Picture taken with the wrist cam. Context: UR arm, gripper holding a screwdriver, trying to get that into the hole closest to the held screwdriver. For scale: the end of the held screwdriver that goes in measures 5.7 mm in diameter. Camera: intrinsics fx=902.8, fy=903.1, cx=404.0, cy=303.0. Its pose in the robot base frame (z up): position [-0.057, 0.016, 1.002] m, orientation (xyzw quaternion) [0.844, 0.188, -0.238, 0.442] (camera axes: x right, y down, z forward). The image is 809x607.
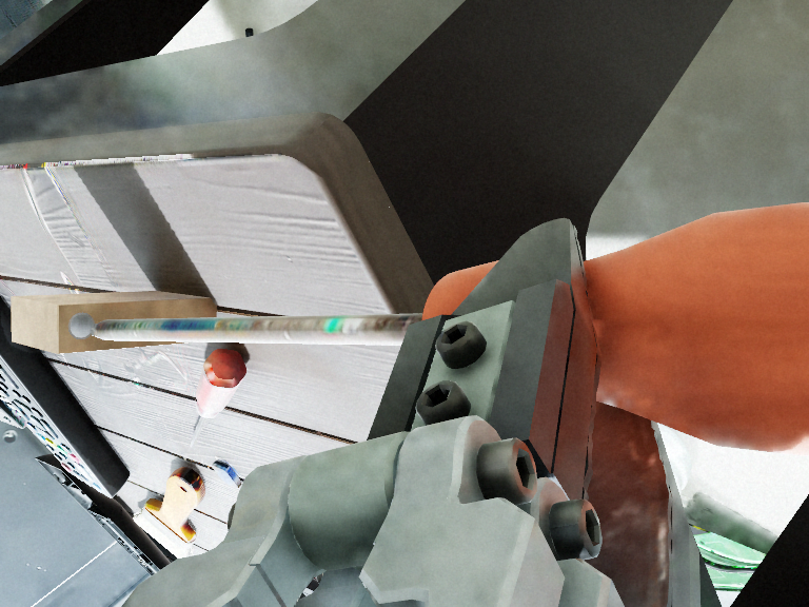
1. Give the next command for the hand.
Tilt the screwdriver's tail end 5.3° toward the bottom of the picture and 2.9° away from the viewer, pivoting on its leading end. Move the screwdriver 0.5 mm toward the top of the picture and 1.5 mm toward the viewer. Then guide it straight in.

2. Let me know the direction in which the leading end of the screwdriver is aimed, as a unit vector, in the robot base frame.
[-0.72, -0.69, 0.05]

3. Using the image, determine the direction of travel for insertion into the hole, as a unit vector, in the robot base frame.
[-0.78, -0.62, 0.00]
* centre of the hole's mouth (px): [81, 326]
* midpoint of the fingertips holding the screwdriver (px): [581, 289]
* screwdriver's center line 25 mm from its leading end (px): [132, 330]
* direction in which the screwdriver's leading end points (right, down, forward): [-0.69, 0.02, 0.73]
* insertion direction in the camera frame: [-0.71, -0.08, 0.70]
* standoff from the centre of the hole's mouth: 3.0 mm
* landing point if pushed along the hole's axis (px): [86, 329]
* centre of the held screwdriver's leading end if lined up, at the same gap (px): [86, 327]
